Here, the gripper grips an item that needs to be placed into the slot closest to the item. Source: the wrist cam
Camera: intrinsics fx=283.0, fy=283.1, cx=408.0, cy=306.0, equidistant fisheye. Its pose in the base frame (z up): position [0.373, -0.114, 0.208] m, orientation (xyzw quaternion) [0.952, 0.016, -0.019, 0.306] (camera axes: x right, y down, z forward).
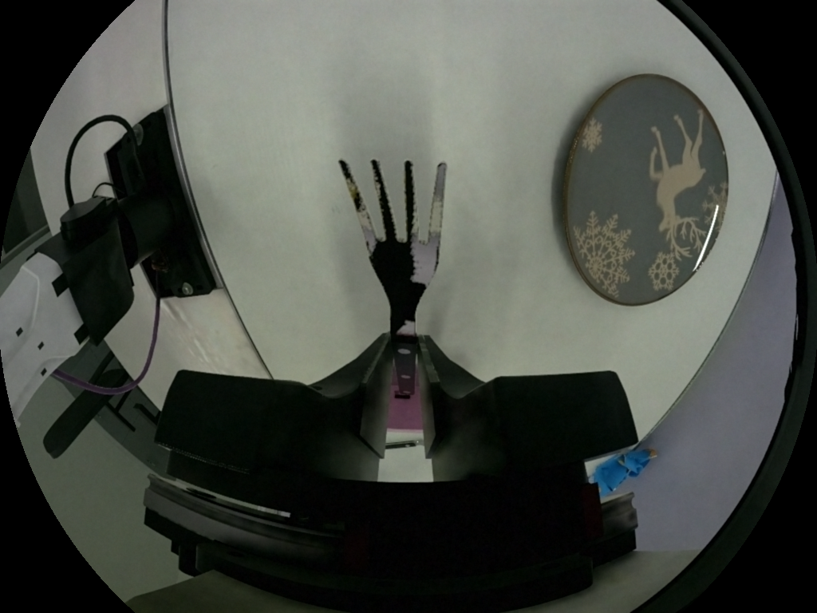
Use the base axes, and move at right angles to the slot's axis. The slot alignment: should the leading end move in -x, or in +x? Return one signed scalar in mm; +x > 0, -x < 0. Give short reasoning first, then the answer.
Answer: Move right ≈ -4.7 mm, along [1.00, 0.02, -0.04]
Move down in the image ≈ 0.1 mm, along [0.05, -0.41, 0.91]
x: -4.7 × 1.0 + 0.1 × 0.05 = -4.7 mm
=> -4.7

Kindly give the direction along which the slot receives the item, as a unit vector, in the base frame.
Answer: [0.00, -0.91, -0.41]

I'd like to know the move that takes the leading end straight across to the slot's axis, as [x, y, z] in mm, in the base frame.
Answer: [-4.7, -0.1, 0.3]

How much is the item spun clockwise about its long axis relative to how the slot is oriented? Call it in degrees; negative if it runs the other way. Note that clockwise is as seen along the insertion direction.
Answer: 4

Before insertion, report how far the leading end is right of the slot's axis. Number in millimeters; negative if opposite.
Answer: 4.7

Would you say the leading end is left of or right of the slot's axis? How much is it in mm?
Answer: 4.7 mm right

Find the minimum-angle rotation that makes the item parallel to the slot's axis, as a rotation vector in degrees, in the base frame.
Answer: [0, 0, 0]

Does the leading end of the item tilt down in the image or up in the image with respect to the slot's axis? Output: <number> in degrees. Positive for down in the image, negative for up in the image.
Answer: 0

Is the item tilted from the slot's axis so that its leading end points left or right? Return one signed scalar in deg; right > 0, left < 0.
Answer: 0

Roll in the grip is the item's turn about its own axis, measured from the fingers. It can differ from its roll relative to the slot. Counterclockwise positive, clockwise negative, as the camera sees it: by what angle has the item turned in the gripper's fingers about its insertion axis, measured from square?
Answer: -7°

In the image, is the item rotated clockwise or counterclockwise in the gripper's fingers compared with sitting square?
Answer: clockwise
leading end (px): (407, 392)
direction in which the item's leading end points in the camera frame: [0.01, 0.50, 0.86]

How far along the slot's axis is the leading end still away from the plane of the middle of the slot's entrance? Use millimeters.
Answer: Hard to tell when looking along the axis: about 3 to 29 mm. A side view would help.
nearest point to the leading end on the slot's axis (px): (401, 392)
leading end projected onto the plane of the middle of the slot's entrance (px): (407, 394)
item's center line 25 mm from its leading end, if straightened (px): (407, 385)
